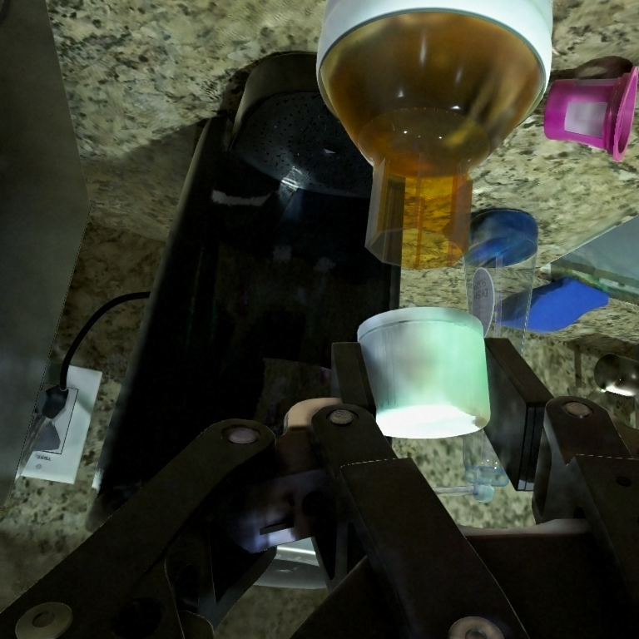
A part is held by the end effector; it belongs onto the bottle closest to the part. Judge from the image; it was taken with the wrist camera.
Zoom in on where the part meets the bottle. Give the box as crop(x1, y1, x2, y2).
crop(280, 160, 570, 450)
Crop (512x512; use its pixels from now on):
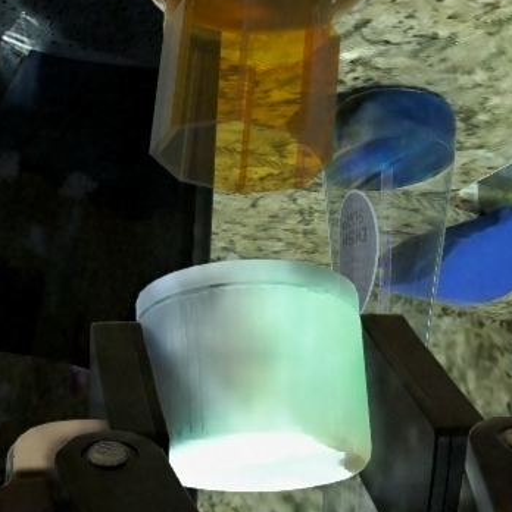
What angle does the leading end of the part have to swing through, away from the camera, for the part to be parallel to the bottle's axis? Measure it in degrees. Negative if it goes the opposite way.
-4.1
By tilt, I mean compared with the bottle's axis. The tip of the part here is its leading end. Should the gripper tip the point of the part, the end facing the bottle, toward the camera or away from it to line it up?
Toward the camera
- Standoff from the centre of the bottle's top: 21.4 mm
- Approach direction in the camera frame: [0.13, -0.94, 0.31]
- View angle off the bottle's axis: 64.8°
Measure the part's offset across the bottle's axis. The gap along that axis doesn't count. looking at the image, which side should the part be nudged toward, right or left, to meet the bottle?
left
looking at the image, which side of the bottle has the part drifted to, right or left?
right
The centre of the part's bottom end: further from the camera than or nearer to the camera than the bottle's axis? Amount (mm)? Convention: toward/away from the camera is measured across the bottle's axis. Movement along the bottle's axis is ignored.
Further, 2.8 mm
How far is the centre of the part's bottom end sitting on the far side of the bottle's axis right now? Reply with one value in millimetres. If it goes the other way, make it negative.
2.8
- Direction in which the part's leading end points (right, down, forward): [0.02, -0.92, 0.39]
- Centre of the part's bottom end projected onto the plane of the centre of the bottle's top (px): (257, 167)
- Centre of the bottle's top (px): (239, 158)
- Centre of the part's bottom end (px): (245, 301)
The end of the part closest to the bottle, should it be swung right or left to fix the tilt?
It should be swung right.
